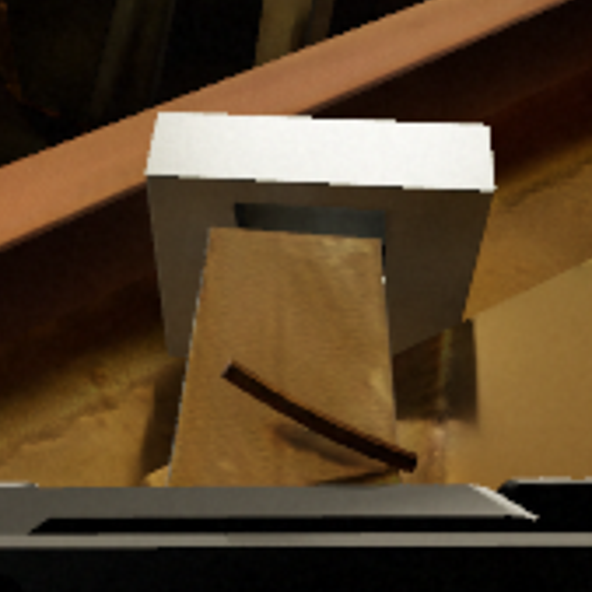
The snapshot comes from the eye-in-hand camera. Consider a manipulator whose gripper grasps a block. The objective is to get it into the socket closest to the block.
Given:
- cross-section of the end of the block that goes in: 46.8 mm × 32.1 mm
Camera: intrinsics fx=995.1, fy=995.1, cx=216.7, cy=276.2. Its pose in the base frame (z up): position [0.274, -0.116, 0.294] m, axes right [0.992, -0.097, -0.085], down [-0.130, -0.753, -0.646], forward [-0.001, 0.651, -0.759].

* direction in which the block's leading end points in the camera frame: [0.11, -0.59, 0.80]
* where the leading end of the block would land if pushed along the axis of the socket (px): (304, 181)
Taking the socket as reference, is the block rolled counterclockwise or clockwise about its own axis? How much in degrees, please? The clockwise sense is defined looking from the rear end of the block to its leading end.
clockwise, 2 degrees
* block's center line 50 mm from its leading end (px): (287, 415)
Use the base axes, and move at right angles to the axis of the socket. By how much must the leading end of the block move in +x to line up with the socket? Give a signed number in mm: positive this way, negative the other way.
1.8
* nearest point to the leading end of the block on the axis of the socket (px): (306, 341)
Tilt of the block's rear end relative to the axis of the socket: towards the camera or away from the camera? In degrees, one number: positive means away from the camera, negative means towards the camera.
-13
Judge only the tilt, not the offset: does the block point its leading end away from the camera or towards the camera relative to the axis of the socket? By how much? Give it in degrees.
away, 13 degrees
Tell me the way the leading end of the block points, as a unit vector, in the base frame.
[0.18, 0.96, -0.23]
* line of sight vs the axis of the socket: 48 degrees
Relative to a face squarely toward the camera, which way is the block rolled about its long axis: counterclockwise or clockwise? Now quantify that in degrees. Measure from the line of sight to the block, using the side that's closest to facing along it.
0 degrees
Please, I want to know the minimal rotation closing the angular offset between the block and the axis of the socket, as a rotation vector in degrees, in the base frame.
[13, -3, -1]
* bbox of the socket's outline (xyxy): [234, 202, 385, 282]
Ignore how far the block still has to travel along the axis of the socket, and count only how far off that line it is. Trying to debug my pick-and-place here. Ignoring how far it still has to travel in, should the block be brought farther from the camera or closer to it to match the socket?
Farther
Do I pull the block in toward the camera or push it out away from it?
Push it out away from the camera, 26.3 mm.
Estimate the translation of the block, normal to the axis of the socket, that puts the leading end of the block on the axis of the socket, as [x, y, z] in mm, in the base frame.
[1.8, -0.4, -26.4]
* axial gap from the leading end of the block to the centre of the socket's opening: 36.8 mm
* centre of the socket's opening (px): (311, 244)
